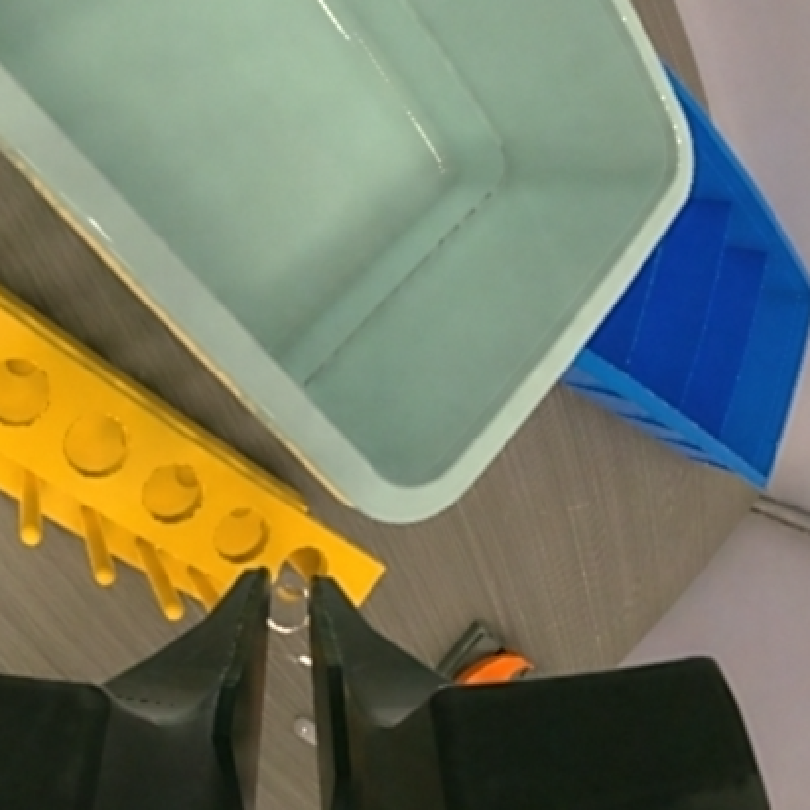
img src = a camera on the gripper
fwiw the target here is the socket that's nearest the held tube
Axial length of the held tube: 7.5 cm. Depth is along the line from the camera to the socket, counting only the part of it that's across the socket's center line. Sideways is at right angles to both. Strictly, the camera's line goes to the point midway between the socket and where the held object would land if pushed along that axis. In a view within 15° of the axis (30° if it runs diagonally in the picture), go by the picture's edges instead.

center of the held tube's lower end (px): (289, 587)
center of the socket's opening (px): (303, 571)
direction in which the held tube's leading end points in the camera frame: [-0.02, 0.20, 0.98]
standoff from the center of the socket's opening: 19 mm
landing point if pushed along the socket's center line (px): (270, 565)
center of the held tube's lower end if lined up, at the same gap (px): (324, 593)
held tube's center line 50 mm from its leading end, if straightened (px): (357, 663)

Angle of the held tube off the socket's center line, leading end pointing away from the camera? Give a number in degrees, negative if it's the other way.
35

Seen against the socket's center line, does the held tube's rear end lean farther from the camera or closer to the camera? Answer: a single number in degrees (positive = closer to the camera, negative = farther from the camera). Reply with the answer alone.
35

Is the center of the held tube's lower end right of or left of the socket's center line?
left

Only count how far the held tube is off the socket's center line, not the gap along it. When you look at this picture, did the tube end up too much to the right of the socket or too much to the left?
left

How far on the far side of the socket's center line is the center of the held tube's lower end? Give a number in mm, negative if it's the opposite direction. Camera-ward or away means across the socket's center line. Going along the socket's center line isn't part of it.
-13

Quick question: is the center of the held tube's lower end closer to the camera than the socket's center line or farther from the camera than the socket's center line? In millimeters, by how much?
closer, 13 mm

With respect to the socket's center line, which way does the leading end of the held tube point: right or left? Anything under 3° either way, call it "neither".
neither

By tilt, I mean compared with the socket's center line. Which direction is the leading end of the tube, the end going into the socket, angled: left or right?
right
